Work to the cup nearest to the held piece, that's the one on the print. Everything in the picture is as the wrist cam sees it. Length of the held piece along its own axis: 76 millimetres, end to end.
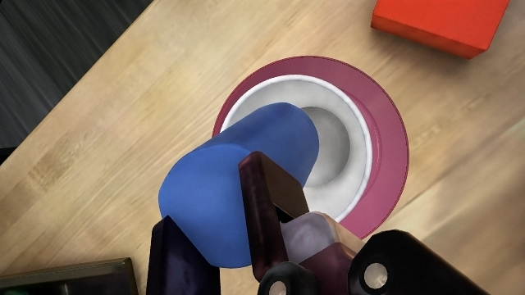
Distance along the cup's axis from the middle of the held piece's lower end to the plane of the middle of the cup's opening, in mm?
Unclear from nearly end-on: probably 0 to 16 mm. A look from the side would help.
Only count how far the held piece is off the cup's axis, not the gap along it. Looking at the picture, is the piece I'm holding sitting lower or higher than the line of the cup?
higher
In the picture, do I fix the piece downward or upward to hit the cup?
Fix it downward in the picture.
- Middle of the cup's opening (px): (289, 158)
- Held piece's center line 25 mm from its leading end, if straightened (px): (266, 146)
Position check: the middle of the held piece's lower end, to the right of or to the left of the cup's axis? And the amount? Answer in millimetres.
4.6 mm left
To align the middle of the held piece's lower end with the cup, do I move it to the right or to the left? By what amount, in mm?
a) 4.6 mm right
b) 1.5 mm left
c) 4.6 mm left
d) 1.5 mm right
a
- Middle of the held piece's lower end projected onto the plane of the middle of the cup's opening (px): (280, 142)
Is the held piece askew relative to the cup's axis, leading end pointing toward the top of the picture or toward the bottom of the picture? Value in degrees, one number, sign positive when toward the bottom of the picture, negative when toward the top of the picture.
-11
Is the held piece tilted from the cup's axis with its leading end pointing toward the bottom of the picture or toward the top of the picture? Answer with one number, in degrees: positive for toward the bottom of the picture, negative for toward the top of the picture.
-11
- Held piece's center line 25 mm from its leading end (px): (265, 157)
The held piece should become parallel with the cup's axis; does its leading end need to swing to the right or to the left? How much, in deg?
1° left
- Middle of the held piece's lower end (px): (277, 143)
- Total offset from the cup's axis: 9.0 mm
